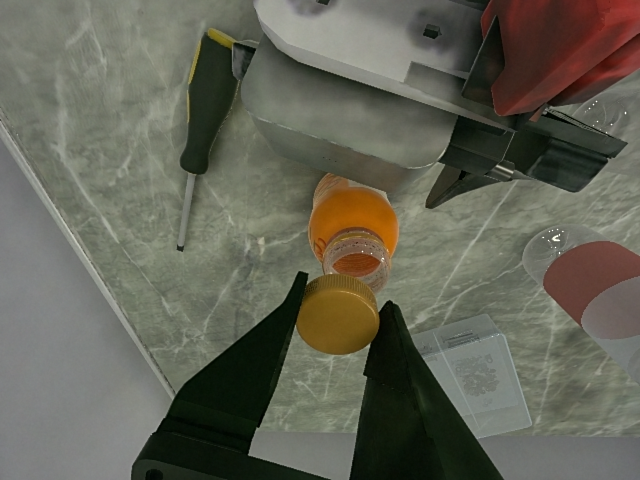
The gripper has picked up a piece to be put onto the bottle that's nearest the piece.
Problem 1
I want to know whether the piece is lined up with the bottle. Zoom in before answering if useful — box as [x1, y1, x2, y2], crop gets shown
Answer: [230, 190, 400, 360]
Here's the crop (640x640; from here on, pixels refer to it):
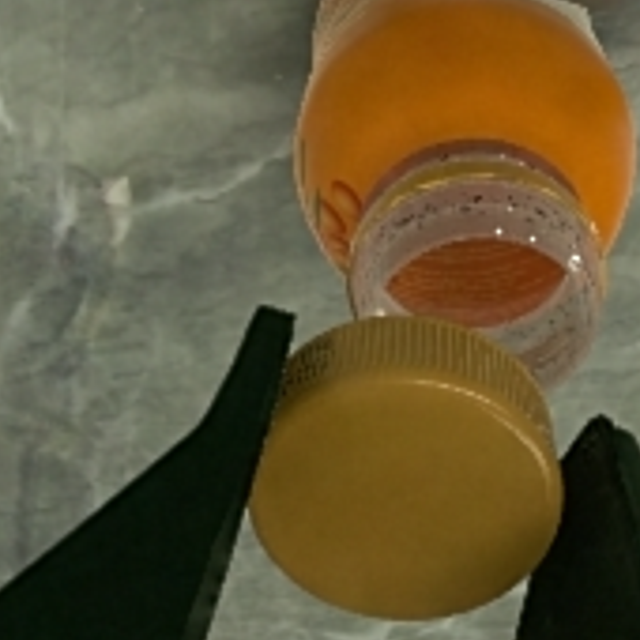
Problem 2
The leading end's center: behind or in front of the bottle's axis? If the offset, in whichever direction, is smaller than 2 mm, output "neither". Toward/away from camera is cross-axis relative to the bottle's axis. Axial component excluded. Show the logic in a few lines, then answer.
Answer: Leading end at x=402, y=443, bottle at x=479, y=327
Gap along the axis ≈ 18.2 mm
Pushed straight on, it lands at x=402, y=356
Its miss has a component of 25.8 px away from the viewer
Scale that way ≈ 5.28 px/mm
Offset = 25.8 / 5.28 = 4.9 mm
Answer: Behind
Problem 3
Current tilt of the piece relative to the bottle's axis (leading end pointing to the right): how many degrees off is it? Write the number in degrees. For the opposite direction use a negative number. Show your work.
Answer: Leading end at x=402, y=443
10 mm back along its center line: x=402, y=492
If it were straight, that would be at x=402, y=499
The difference has a component of 0.2 px to the left
At about 7.89 px/mm, that's 0.2 / 7.89 = 0.0 mm
Its rear end leans asin(0.0 / 10) = 0° that way
Answer: 0
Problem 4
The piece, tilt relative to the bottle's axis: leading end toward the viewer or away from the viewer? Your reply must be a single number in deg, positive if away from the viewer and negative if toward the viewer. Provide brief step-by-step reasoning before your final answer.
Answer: Leading end at x=402, y=443
10 mm back along its center line: x=402, y=492
If it were straight, that would be at x=402, y=499
The difference has a component of 6.6 px toward the viewer
At about 5.63 px/mm, that's 6.6 / 5.63 = 1.2 mm
Its rear end leans asin(1.2 / 10) = 7° that way, so its leading end points away from the viewer
Answer: 7
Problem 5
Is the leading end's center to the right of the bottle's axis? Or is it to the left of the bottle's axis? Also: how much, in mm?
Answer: 11.6 mm left
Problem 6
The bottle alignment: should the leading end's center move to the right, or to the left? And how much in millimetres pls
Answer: 11.6 mm right
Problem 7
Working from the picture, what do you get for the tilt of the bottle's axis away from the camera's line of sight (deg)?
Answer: 38
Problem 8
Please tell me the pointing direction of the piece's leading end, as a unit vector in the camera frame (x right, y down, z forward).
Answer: [0.07, -0.40, 0.91]
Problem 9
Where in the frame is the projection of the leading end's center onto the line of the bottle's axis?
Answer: x=488, y=413
